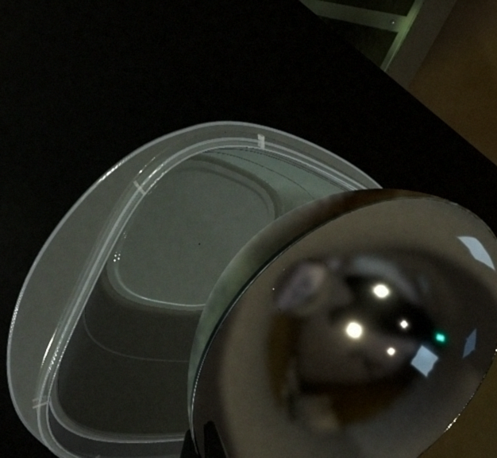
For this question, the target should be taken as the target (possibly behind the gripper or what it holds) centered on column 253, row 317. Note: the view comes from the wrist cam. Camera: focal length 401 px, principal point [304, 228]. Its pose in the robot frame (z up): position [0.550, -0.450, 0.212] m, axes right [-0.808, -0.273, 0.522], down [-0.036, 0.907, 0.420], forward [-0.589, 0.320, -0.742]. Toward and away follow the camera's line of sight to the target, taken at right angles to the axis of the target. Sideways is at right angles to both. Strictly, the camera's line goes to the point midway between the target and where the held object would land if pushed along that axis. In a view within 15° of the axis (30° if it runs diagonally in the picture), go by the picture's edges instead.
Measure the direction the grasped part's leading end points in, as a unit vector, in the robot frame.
[-0.14, 0.06, -0.99]
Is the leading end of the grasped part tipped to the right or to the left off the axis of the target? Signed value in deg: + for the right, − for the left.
3
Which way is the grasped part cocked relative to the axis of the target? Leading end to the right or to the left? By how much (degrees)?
right, 3°
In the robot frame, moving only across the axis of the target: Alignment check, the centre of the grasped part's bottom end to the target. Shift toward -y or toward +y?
+y
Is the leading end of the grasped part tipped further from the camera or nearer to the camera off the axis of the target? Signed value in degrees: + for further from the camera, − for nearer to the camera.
8
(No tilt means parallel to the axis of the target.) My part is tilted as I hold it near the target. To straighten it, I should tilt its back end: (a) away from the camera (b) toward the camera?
a
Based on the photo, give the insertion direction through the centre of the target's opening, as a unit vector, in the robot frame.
[0.00, 0.00, -1.00]
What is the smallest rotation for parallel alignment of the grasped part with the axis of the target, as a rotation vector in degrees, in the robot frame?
[-4, -8, 0]
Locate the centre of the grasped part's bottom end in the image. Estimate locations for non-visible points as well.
[302, 287]
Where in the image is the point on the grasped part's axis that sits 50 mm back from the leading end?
[360, 352]
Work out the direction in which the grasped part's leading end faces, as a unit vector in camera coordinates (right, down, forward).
[-0.42, -0.35, 0.84]
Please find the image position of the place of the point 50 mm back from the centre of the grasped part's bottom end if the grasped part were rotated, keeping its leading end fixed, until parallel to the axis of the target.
[372, 358]
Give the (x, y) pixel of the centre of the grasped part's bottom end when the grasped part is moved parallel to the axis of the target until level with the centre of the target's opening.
[298, 282]
